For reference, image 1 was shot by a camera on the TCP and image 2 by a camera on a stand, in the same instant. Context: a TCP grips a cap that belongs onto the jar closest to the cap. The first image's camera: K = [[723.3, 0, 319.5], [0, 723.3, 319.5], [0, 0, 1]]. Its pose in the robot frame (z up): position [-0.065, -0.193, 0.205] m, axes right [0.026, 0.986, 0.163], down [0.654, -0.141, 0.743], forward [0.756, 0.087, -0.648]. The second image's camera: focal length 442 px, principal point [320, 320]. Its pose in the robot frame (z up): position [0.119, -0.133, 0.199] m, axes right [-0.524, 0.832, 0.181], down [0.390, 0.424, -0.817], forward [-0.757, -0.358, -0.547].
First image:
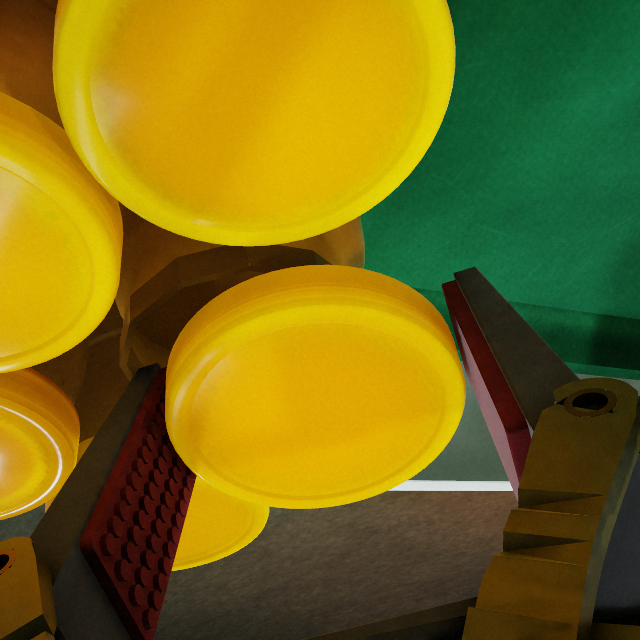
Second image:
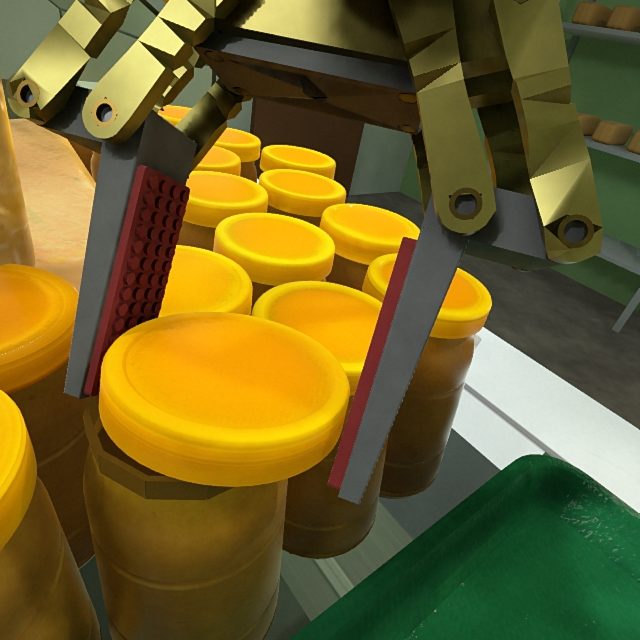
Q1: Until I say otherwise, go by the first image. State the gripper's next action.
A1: Swing the cap's back end 3 degrees right and 9 degrees to the far side, pivoting on its leading end. Move the cap 1.3 cm left. Then push it straight on.
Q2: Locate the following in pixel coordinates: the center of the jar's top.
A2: [247, 356]
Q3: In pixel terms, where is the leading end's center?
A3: [313, 382]
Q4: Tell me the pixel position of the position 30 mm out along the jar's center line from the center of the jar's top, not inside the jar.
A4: [264, 482]
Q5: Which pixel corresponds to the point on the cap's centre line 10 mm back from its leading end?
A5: [318, 419]
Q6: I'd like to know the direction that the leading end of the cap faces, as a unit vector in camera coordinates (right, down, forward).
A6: [-0.10, -0.64, 0.76]
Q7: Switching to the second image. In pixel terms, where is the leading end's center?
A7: [229, 396]
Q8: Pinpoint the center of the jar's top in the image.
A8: [191, 400]
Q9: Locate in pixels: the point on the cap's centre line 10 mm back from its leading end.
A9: [234, 363]
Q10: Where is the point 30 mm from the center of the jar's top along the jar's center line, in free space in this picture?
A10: [194, 309]
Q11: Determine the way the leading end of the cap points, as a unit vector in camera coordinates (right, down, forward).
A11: [-0.21, 0.89, 0.40]
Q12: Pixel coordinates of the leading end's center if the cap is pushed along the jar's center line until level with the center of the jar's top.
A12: [226, 423]
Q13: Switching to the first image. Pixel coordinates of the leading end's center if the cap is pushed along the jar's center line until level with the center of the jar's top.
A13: [306, 346]
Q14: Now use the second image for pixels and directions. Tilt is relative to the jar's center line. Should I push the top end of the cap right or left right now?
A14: Left
